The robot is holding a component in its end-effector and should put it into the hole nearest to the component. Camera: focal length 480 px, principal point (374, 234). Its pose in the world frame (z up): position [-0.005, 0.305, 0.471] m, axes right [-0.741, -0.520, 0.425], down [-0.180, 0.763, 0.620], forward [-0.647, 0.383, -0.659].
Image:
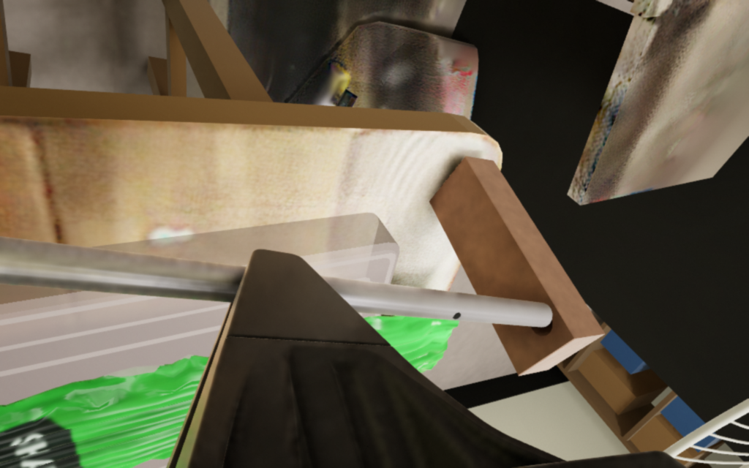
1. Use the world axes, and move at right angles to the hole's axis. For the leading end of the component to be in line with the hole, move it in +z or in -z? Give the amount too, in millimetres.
-z, 2.7 mm
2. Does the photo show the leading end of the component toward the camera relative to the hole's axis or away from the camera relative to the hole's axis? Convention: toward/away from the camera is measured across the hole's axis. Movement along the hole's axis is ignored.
Toward
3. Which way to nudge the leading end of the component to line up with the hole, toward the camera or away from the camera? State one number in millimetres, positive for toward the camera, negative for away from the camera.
-7.3
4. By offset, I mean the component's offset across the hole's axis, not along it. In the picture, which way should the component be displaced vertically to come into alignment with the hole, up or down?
Down
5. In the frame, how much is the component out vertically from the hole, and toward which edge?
2.2 mm, toward the top edge
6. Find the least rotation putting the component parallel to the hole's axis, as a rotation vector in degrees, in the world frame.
[1, -5, 5]
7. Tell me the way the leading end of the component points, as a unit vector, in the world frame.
[-0.99, -0.11, 0.09]
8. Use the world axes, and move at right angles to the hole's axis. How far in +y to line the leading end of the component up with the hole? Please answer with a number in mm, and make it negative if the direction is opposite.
7.0
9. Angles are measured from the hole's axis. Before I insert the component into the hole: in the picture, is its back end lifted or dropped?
Lifted
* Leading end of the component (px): (544, 315)
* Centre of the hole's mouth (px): (540, 322)
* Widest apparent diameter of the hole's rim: 28 px
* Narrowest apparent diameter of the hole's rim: 22 px
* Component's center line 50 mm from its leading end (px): (423, 303)
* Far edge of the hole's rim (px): (529, 323)
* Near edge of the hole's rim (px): (552, 321)
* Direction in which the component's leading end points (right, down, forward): [0.83, 0.16, 0.54]
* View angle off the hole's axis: 38°
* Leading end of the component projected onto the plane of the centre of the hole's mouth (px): (557, 313)
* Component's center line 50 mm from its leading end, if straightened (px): (424, 327)
